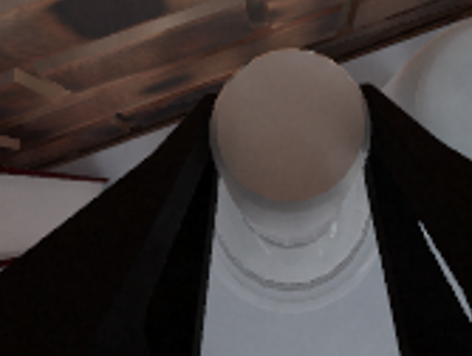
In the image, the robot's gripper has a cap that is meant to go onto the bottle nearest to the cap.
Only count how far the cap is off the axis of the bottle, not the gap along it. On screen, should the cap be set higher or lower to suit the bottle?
lower
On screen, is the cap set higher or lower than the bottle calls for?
higher
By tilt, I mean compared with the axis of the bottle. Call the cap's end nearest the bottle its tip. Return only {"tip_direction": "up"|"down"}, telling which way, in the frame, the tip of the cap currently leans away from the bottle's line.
{"tip_direction": "down"}
